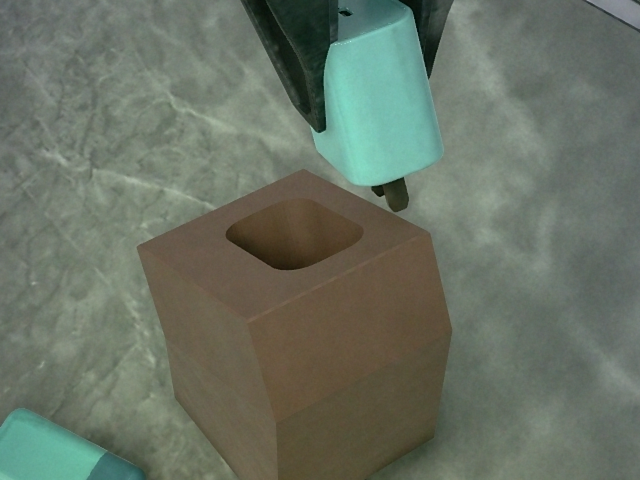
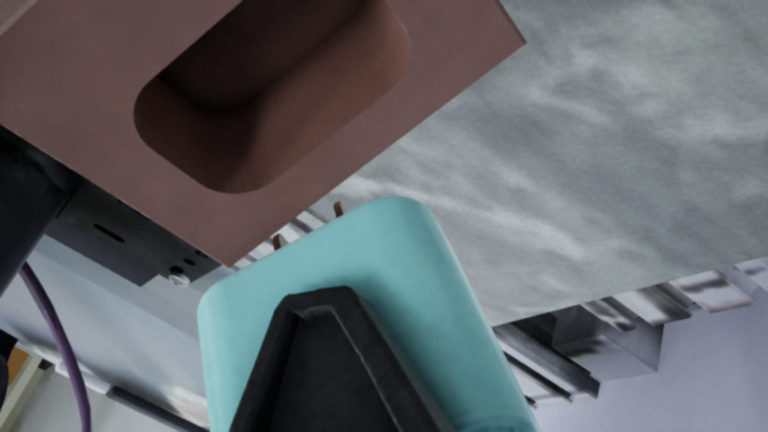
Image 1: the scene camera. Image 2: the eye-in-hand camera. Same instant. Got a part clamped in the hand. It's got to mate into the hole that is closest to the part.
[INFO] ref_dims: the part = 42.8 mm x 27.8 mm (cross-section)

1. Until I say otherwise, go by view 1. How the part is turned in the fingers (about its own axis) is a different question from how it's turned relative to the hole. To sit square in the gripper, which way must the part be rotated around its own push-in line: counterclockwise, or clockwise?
It must be rotated counterclockwise, by 11.5 degrees.
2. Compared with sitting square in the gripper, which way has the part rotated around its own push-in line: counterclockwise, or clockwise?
It has rotated clockwise, by 11.5 degrees.
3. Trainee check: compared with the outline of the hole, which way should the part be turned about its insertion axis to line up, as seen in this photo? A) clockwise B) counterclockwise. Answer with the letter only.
B
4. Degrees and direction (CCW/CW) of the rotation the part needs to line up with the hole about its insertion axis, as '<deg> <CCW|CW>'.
11.3 CCW
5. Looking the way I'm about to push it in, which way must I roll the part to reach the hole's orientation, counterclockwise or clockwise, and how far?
Counterclockwise, 11.3°.
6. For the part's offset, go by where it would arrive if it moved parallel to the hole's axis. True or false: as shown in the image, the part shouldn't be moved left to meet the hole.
False
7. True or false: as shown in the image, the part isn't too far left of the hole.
True
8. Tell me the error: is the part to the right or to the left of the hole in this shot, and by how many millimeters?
To the right, 29.0 millimeters
